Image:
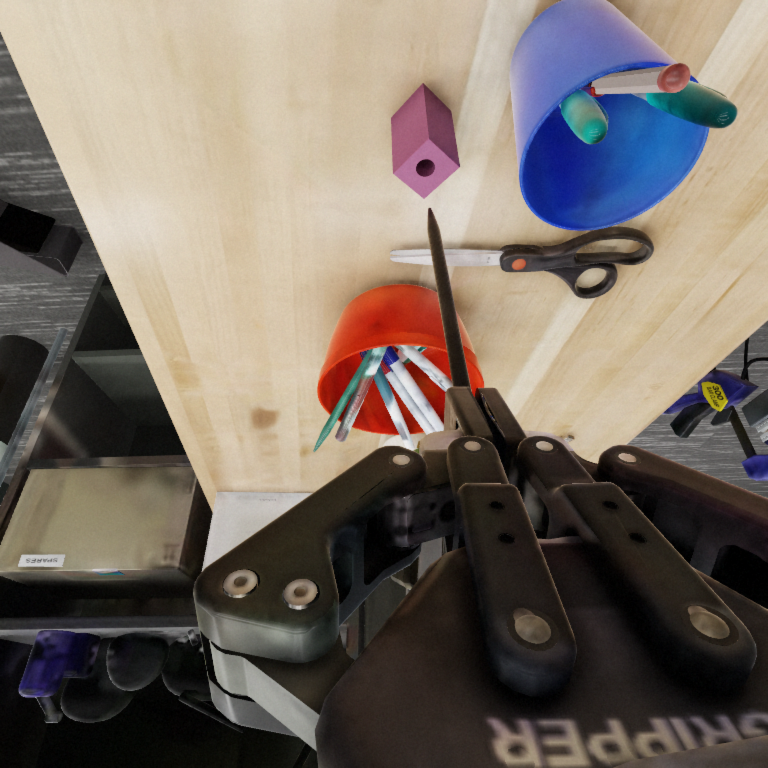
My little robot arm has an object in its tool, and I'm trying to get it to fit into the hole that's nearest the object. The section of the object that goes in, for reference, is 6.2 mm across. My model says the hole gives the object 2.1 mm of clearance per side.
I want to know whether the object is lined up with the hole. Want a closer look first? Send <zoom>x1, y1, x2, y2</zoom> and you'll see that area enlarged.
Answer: <zoom>360, 130, 480, 250</zoom>
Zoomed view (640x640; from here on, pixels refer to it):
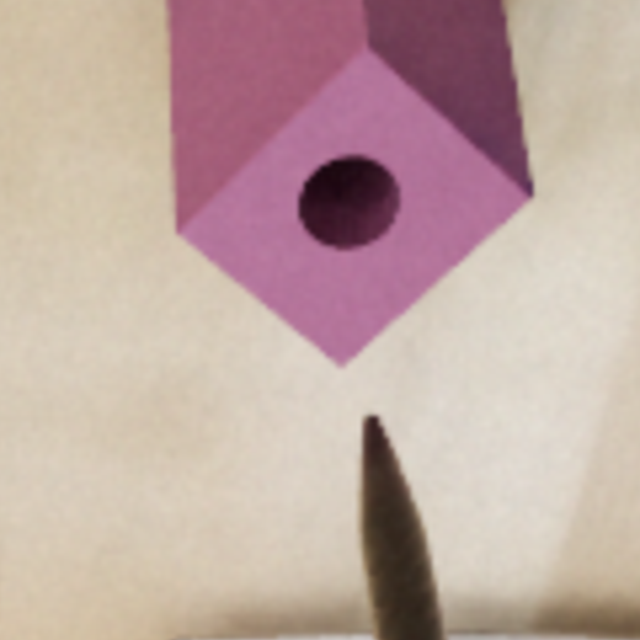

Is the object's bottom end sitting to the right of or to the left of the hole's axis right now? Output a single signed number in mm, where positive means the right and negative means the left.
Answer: +0.2

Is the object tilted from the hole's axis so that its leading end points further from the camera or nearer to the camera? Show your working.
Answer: If it were straight, the object would be seen about 37° from end-on
It's seen about 30° from end-on
Its back end leans 37 - 30 = 7° nearer to the camera, so its leading end points further from the camera
Answer: further

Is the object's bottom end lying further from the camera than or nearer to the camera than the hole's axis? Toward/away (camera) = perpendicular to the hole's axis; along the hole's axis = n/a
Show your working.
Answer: Leading end at (371, 420), hole at (349, 203)
Gap along the axis ≈ 31.0 mm
Pushed straight in, it lands at (353, 228)
Its miss has a component of 25.9 px further from the camera
Scale that way ≈ 8.79 px/mm
Offset = 25.9 / 8.79 = 2.9 mm
Answer: further

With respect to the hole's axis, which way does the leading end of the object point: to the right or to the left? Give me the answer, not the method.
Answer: left

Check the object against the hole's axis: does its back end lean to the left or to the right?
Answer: right
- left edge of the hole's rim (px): (298, 210)
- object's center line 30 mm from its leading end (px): (402, 596)
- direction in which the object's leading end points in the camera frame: [-0.03, -0.75, 0.66]
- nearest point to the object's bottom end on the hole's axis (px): (367, 395)
